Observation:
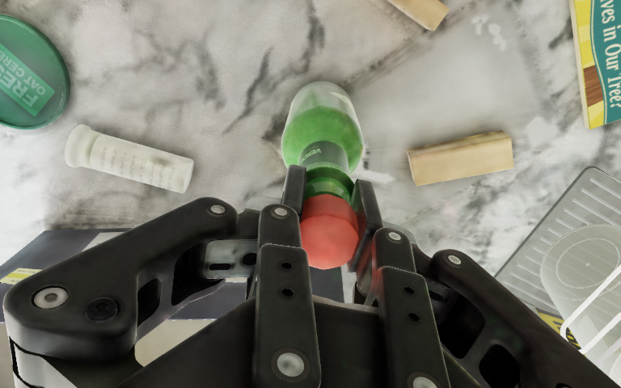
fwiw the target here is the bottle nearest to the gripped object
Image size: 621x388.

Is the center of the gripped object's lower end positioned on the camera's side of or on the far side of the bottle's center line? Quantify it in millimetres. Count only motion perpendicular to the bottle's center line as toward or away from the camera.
0.4 mm to the far side
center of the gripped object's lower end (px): [324, 221]
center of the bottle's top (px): [324, 215]
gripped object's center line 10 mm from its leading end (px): [325, 236]
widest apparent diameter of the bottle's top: 52 px
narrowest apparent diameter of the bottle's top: 46 px
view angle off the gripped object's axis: 31 degrees
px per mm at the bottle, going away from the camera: 2.3
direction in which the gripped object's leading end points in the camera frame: [0.01, -0.45, 0.89]
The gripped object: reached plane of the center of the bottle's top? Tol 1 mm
no
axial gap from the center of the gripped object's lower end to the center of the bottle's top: 4.3 mm
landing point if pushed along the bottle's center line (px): [324, 216]
